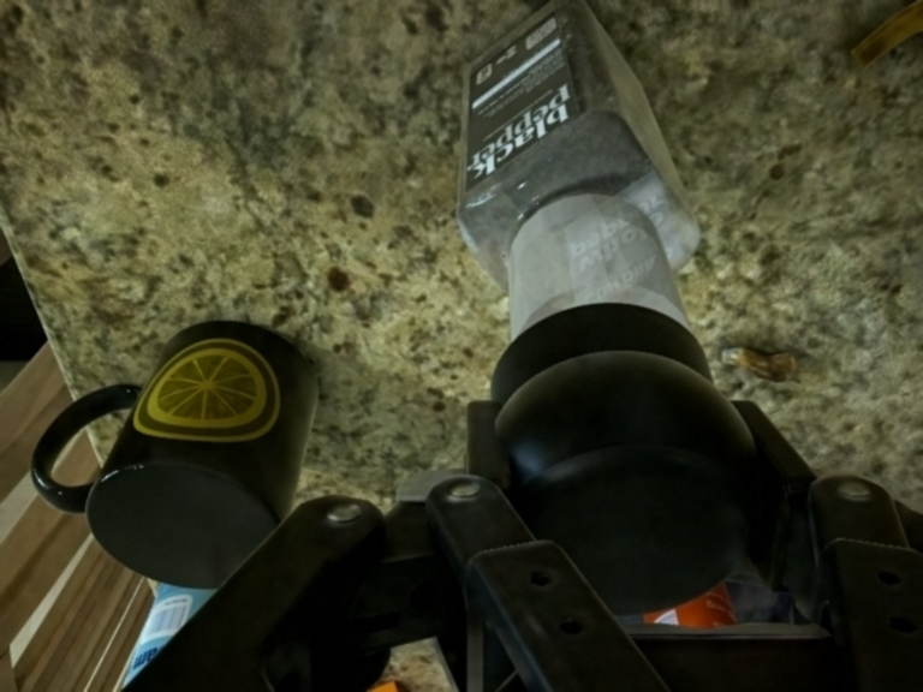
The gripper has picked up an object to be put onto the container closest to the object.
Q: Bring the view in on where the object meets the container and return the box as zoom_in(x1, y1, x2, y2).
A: zoom_in(390, 230, 840, 680)
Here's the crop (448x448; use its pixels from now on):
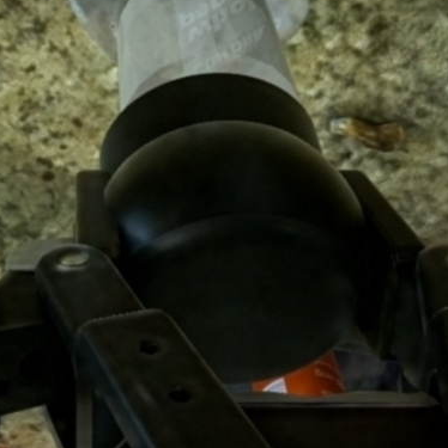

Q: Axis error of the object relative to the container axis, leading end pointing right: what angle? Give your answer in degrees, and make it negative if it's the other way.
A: -1

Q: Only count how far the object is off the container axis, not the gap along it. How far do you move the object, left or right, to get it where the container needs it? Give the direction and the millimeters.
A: 2.0 mm right

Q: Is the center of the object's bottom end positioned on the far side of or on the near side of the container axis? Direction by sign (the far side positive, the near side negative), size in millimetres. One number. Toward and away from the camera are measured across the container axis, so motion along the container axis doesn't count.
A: -1.8
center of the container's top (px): (210, 126)
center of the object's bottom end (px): (207, 160)
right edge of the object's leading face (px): (317, 141)
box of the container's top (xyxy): [121, 52, 302, 191]
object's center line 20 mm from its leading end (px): (219, 225)
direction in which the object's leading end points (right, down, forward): [0.01, -0.61, 0.79]

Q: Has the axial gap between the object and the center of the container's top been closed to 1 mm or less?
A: no
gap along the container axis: 13.5 mm
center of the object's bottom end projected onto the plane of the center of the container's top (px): (201, 122)
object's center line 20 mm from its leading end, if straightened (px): (218, 226)
